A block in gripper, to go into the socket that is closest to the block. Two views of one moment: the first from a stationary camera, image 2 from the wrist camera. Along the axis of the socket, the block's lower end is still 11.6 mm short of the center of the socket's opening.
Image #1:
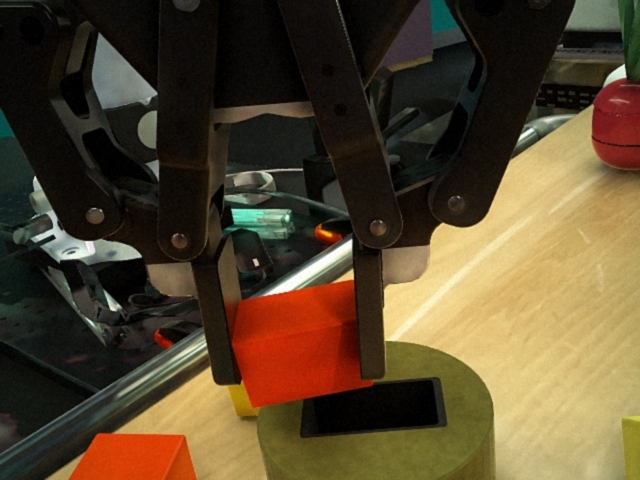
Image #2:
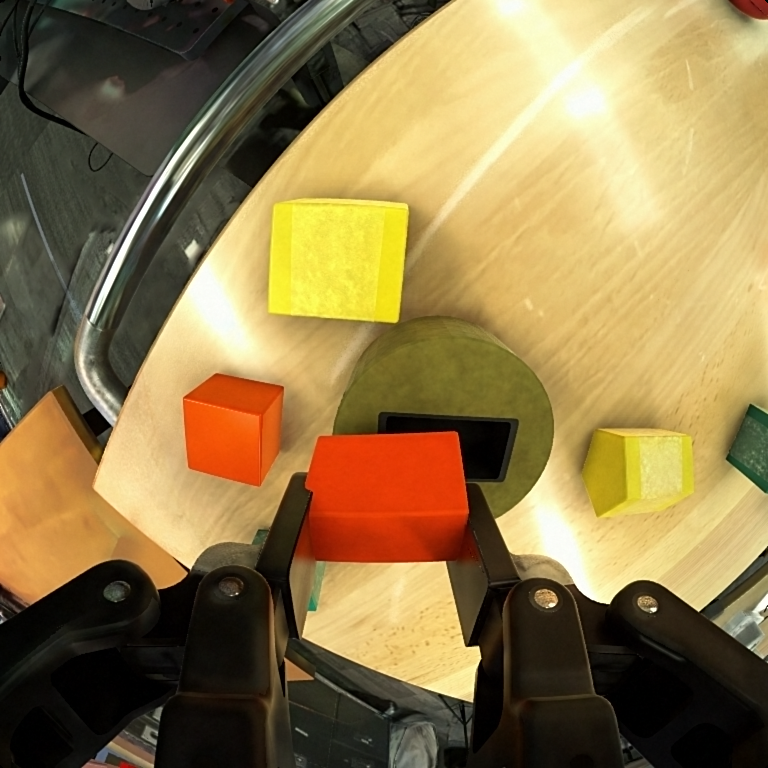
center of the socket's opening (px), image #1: [372, 406]
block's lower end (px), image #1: [310, 373]
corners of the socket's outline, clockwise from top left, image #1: [311, 390], [432, 379], [440, 424], [308, 434]
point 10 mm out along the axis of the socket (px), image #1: [369, 379]
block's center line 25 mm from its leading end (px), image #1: [297, 319]
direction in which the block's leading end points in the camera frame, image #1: [0.13, 0.73, 0.67]
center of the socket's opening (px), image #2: [446, 449]
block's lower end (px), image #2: [389, 456]
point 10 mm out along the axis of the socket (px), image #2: [450, 466]
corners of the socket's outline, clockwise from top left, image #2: [386, 415], [511, 422], [499, 479], [382, 474]
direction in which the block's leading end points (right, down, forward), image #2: [0.04, -0.59, 0.80]
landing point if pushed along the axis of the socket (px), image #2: [390, 436]
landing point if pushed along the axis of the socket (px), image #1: [315, 403]

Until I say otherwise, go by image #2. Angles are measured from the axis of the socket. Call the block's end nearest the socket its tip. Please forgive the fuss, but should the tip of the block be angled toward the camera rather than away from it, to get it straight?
No

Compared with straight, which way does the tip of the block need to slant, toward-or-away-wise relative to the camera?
Away from the camera

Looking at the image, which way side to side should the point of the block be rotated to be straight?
Left

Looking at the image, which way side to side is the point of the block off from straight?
Right

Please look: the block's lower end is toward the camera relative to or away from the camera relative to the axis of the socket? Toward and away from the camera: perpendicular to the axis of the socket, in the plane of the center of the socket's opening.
toward

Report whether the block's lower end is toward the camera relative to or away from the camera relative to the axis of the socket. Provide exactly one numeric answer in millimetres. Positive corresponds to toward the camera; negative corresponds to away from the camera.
+6.6

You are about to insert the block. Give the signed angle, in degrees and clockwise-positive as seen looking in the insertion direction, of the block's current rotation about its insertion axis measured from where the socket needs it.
-7°

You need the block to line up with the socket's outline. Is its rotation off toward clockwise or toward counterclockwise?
It's off toward counterclockwise.

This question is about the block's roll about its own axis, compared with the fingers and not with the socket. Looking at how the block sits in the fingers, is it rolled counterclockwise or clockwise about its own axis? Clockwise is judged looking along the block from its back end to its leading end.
counterclockwise

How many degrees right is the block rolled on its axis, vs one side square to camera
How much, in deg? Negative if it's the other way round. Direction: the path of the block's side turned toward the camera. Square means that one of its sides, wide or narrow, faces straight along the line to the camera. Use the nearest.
-6

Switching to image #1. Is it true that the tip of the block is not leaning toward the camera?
Yes

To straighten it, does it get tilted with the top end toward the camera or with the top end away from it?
Top away
